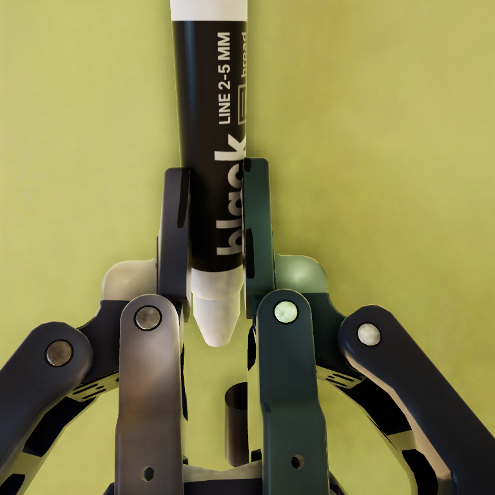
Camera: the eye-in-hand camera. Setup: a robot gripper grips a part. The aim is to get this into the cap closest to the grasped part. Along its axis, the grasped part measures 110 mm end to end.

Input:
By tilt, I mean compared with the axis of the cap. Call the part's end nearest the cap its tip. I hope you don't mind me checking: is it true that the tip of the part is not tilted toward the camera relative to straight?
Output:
Yes

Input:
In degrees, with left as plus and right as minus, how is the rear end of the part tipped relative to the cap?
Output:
-4°

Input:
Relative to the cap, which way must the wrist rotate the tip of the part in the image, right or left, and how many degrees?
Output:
Right, 4 degrees
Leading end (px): [217, 339]
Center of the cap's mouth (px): [246, 396]
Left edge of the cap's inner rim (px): [224, 398]
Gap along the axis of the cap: 22.9 mm
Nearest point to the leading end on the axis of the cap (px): [242, 337]
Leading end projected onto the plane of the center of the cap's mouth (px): [223, 398]
